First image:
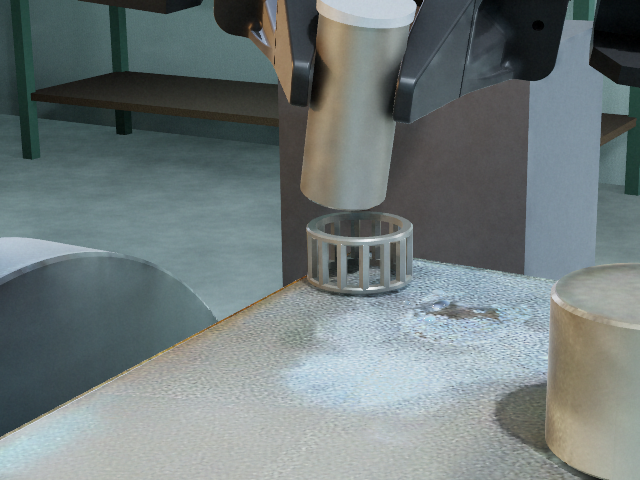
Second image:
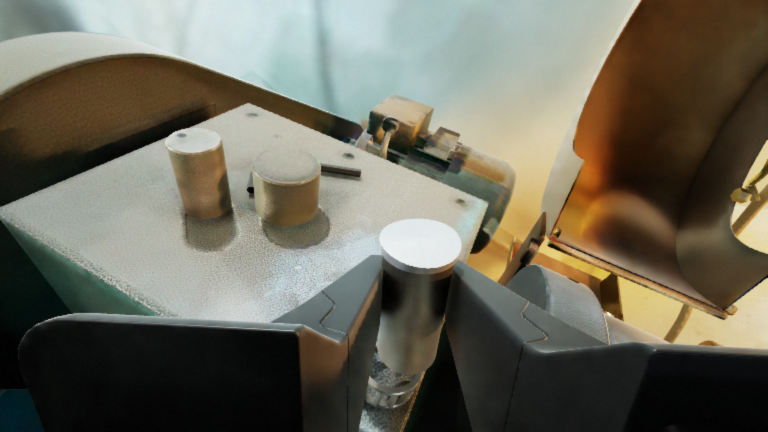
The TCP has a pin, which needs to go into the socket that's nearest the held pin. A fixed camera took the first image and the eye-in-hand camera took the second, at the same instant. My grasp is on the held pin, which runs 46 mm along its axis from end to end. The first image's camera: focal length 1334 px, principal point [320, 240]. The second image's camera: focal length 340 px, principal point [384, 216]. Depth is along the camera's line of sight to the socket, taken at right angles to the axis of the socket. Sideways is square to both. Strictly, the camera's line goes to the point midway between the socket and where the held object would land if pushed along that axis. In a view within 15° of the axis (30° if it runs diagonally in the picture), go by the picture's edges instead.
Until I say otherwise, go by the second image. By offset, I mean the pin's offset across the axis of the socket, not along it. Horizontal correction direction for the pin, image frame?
left
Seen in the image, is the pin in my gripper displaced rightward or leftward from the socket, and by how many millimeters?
Rightward, 4 mm
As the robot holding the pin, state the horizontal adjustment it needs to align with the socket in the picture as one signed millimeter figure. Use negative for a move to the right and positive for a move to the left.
+4 mm
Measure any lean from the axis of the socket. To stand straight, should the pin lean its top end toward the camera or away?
toward
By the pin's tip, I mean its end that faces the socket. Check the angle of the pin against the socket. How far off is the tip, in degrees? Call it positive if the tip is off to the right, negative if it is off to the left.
+11°
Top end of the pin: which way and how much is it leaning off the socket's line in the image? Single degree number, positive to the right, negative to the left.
-11°
